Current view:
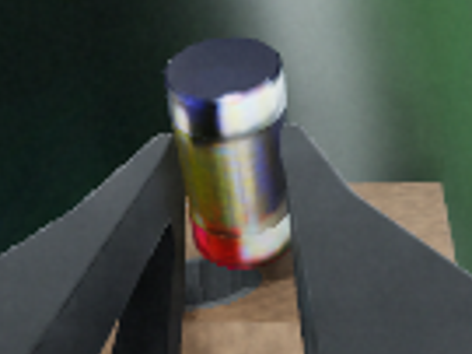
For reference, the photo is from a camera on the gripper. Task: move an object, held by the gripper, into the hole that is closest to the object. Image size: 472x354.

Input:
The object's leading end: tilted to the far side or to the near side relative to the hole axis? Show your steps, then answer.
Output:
If it were straight, the object would be seen about 72° from end-on
It's seen about 47° from end-on
Its rear end leans 72 - 47 = 25° to the near side, so its leading end points to the far side
Answer: far side
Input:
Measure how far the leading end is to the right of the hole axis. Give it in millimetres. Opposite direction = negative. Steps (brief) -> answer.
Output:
Leading end at [246, 230], hole at [193, 281]
Gap along the axis ≈ 7.9 mm
Pushed straight in, it lands at [250, 275]
Its miss has a component of 56.7 px right
Scale that way ≈ 5.73 px/mm
Offset = 56.7 / 5.73 = 9.9 mm
Answer: 9.9
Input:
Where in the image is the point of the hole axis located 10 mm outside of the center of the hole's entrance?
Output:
[188, 224]
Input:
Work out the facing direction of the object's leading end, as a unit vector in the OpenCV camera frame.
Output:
[0.13, 0.90, 0.43]
